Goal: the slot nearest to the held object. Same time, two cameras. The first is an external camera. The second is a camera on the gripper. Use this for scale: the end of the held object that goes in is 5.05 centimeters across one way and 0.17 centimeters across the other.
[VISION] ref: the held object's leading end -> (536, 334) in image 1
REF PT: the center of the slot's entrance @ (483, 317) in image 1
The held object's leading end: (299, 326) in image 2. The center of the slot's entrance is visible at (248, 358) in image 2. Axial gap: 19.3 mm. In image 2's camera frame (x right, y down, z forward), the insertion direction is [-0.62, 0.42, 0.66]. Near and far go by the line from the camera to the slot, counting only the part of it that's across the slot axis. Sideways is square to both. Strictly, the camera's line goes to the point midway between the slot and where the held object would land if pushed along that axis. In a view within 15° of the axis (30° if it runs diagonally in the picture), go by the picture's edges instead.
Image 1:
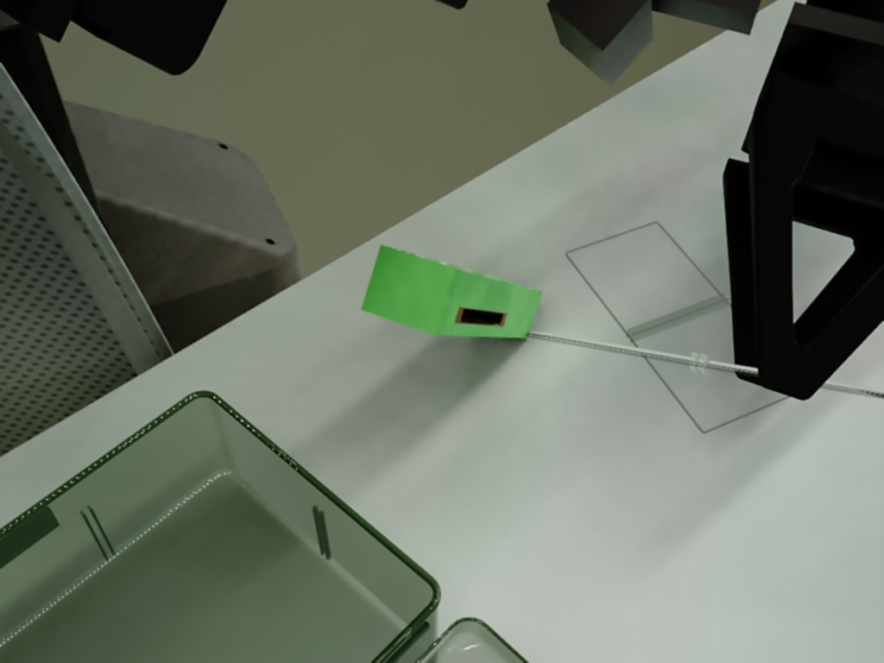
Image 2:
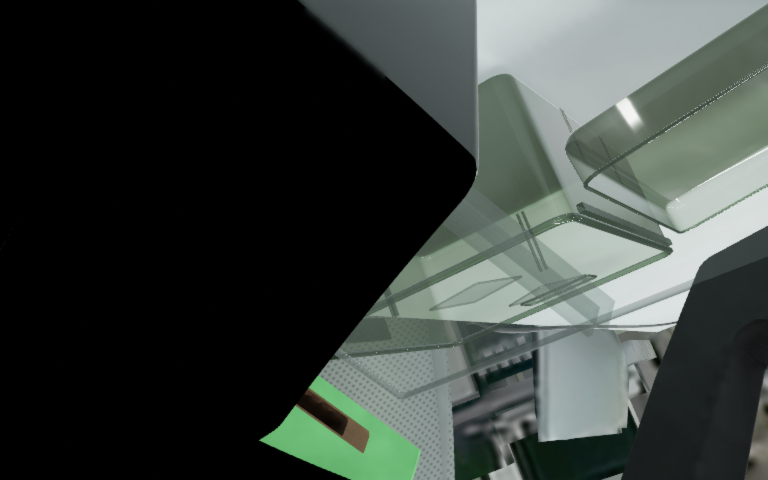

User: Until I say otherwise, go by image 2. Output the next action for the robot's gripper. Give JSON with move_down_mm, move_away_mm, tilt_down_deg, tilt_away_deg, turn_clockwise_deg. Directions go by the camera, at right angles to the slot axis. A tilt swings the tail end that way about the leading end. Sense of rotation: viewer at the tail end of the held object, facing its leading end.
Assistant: {"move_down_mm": -0.3, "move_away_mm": 0.2, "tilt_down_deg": 0, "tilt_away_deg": 9, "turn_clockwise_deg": 0}
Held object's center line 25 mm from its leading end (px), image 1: (609, 347)
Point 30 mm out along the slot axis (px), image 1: (565, 345)
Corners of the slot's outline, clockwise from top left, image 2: (146, 273), (348, 418), (341, 435), (135, 289)
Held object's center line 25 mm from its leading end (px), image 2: (366, 284)
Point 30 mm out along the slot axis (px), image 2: (332, 304)
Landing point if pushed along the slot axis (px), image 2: (248, 359)
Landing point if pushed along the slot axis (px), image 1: (483, 316)
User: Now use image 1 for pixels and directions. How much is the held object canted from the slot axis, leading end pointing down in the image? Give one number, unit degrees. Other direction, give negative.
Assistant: 9
